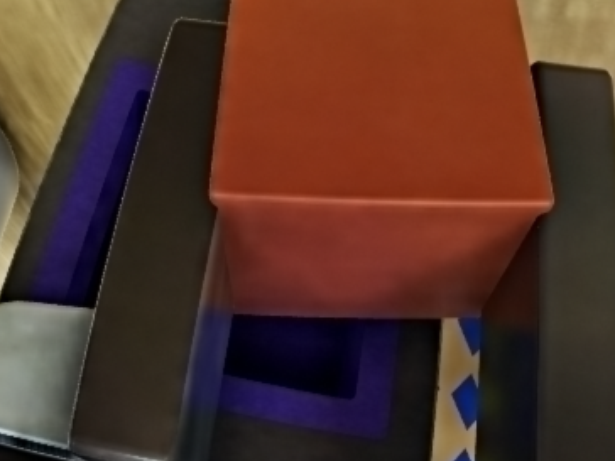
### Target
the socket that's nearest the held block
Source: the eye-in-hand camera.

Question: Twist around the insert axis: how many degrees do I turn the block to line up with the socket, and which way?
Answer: 8°, clockwise
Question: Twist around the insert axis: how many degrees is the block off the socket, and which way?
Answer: 8°, counterclockwise
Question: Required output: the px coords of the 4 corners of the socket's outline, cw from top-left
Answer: (137, 88), (387, 151), (355, 400), (55, 329)
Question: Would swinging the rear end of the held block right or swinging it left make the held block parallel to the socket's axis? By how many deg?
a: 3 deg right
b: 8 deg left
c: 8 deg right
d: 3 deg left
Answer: c
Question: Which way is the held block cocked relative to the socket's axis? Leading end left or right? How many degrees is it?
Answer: 8 deg right
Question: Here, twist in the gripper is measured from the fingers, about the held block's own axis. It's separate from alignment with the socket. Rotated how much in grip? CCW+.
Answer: +6°
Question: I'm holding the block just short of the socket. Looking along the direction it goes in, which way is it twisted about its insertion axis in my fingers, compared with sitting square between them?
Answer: Counterclockwise
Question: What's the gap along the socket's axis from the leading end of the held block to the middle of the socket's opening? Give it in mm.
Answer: 2.4 mm
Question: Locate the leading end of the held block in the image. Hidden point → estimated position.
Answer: (354, 207)
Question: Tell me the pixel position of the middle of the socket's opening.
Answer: (234, 235)
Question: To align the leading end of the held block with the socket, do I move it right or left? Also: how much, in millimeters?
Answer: 10.8 mm left
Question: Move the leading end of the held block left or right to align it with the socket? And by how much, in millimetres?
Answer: 10.8 mm left
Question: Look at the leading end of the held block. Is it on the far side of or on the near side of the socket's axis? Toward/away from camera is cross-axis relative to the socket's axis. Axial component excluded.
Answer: Far side
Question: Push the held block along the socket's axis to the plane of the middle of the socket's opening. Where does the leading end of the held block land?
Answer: (349, 217)
